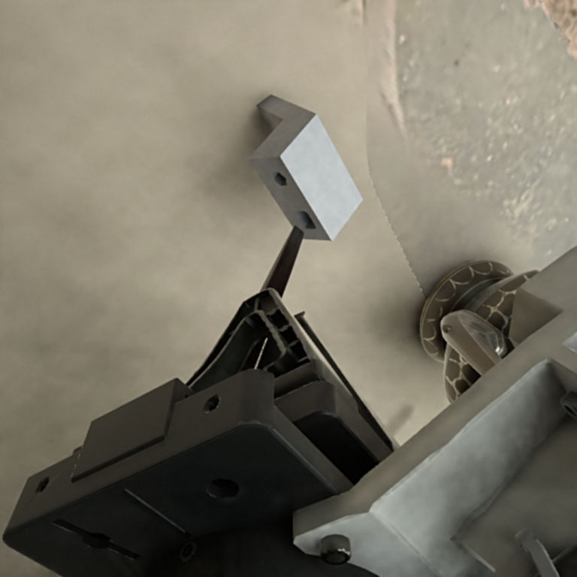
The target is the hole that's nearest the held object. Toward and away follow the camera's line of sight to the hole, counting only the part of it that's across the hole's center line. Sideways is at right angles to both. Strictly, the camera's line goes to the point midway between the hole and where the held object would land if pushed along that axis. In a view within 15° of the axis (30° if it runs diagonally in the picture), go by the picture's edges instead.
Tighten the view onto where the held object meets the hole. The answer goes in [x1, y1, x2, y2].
[250, 190, 350, 290]
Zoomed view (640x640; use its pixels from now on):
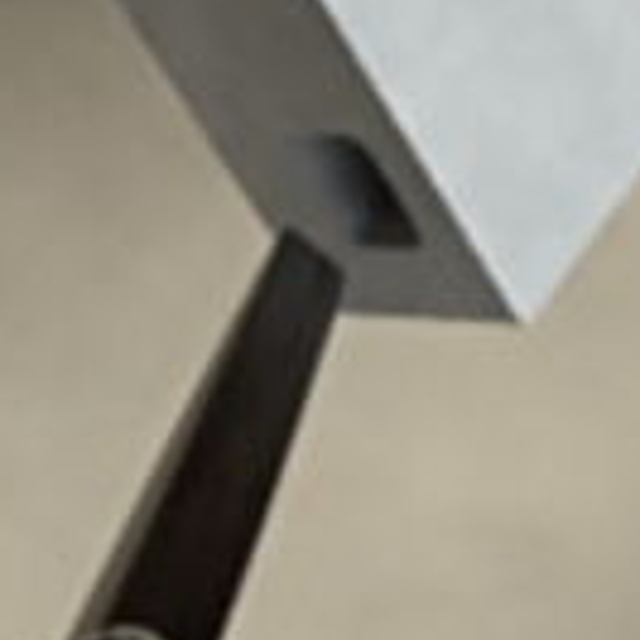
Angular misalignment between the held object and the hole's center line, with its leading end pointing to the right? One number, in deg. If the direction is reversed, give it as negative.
-10.8
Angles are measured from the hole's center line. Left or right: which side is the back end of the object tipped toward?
Right
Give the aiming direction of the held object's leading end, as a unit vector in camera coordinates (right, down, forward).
[0.31, -0.75, 0.59]
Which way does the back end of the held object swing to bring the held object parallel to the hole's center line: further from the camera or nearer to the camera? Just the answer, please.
Further
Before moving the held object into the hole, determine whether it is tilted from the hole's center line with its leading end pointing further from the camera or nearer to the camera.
Further
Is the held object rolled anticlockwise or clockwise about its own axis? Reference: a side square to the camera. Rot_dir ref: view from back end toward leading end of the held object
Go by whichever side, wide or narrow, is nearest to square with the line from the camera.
Clockwise
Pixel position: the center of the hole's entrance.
(353, 191)
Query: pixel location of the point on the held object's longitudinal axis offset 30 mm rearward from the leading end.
(166, 593)
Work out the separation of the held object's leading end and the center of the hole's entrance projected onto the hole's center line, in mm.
4 mm
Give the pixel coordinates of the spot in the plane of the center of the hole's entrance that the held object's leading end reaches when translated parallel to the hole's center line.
(344, 212)
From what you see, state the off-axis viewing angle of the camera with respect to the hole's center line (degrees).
59.2 deg
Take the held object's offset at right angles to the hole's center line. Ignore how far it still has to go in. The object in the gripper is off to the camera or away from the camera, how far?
Away from the camera, 3 mm.
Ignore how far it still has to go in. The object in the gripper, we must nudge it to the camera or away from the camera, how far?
To the camera, 3 mm.
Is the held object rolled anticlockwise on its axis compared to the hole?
Yes
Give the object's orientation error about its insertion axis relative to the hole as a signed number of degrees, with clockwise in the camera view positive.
-20.7°
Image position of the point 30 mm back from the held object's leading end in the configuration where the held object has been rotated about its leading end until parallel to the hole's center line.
(53, 586)
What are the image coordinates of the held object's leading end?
(315, 250)
